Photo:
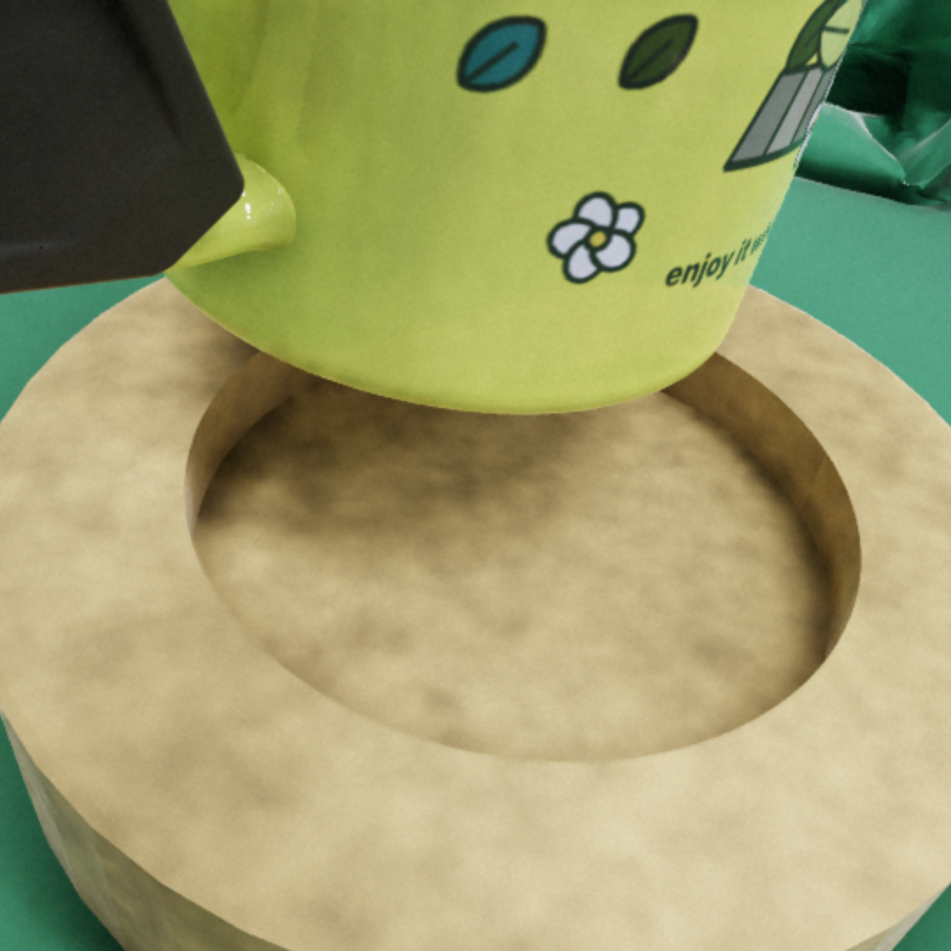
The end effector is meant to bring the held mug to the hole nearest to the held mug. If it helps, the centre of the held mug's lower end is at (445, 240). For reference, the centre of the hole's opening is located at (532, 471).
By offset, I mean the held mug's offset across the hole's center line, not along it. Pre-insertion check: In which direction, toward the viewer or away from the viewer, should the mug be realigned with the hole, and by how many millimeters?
Toward the viewer, 27.6 mm
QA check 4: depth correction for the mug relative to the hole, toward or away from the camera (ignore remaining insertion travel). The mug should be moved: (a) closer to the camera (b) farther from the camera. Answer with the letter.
a
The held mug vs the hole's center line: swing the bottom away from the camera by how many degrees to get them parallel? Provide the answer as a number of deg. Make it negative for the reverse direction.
2.3
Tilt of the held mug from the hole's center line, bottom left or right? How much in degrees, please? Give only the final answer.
Left, 4.6°
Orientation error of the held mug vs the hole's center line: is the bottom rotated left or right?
Left
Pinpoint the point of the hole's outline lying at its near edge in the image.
(511, 758)
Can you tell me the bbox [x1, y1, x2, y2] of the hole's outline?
[184, 288, 860, 759]
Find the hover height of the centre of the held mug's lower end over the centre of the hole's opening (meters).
0.0169 m
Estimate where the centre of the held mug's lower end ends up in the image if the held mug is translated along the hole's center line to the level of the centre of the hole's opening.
(436, 338)
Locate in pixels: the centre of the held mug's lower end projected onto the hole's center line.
(551, 370)
